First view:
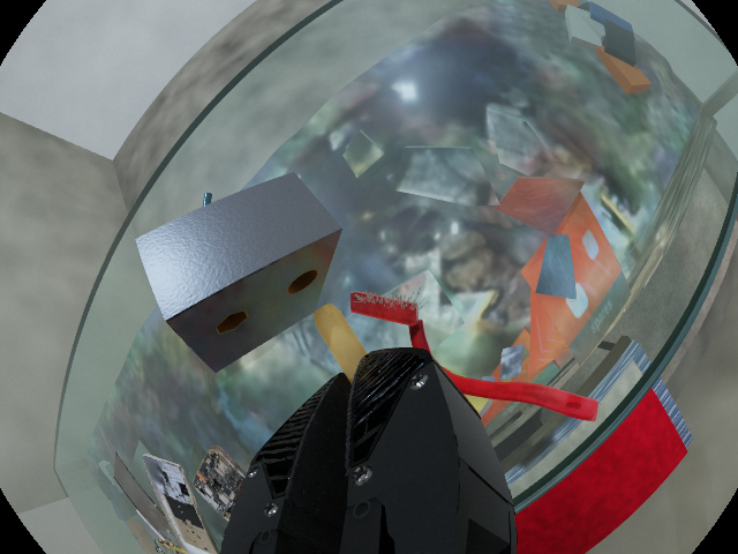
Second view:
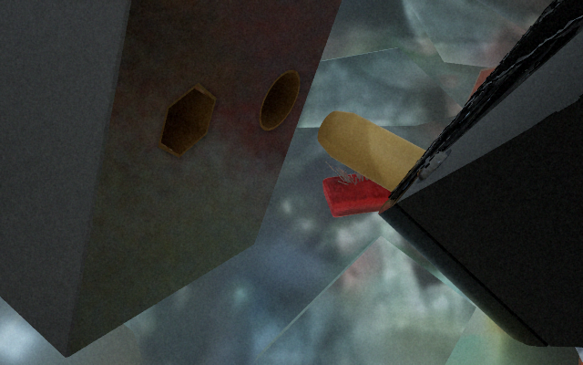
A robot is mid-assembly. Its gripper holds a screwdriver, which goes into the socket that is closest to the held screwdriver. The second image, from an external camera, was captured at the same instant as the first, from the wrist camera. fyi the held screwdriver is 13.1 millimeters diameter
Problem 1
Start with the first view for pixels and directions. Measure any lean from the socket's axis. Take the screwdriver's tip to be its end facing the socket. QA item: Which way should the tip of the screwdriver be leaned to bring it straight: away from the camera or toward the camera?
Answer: The tip should be leaned 5° toward the camera.
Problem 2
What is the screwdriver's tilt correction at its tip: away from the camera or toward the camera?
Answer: The tip needs 5° toward the camera.
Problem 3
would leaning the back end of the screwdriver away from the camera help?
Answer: yes
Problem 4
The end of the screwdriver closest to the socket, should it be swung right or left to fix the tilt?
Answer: It should be swung left.
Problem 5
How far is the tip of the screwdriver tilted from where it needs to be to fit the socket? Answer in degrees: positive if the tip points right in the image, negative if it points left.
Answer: +6°
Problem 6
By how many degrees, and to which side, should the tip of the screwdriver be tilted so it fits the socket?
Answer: 6° to the left
